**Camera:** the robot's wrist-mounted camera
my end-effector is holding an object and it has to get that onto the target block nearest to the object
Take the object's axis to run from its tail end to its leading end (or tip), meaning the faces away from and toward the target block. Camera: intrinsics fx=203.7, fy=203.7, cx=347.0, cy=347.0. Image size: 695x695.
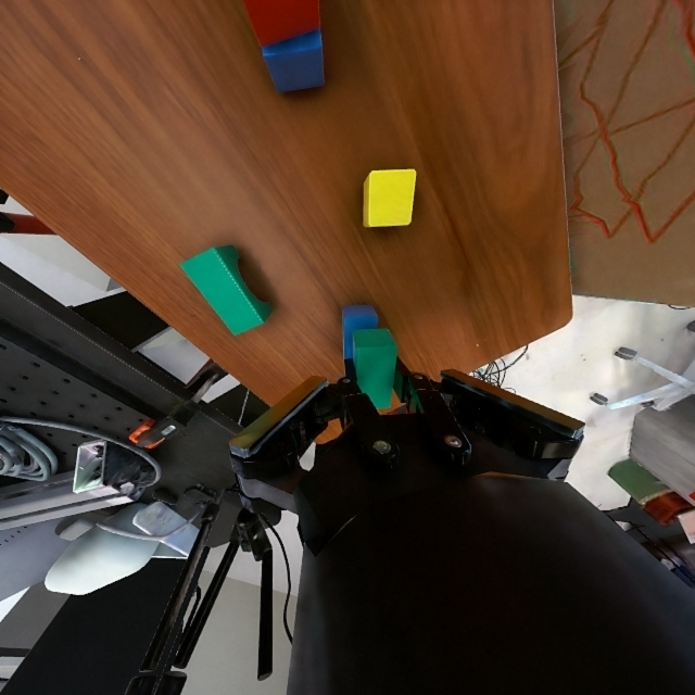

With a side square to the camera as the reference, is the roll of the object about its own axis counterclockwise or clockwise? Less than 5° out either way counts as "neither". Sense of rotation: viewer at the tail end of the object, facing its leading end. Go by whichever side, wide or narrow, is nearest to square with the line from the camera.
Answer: Clockwise
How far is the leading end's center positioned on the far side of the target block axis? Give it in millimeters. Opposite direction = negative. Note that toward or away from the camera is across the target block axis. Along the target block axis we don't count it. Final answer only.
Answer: 8
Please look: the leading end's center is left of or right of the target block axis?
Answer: Right
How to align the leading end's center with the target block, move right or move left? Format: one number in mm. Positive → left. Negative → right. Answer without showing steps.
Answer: 5
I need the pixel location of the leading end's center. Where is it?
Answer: (369, 359)
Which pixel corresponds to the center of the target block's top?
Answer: (360, 348)
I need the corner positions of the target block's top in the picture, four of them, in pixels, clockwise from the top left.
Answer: (342, 316), (378, 315), (374, 374), (344, 376)
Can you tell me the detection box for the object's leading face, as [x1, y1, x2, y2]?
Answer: [352, 327, 388, 386]
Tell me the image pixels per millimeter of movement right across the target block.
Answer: 1.1
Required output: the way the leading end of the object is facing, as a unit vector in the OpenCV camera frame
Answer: [-0.05, -0.51, 0.86]
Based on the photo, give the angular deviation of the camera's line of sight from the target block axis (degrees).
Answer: 31°
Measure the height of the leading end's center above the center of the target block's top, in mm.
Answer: 10 mm
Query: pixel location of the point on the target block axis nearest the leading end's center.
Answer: (361, 353)
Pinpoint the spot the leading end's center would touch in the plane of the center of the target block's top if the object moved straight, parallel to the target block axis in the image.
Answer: (367, 354)
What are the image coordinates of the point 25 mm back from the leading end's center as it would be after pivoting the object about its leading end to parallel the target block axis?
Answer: (374, 377)
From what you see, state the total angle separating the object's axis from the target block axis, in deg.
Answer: 1°
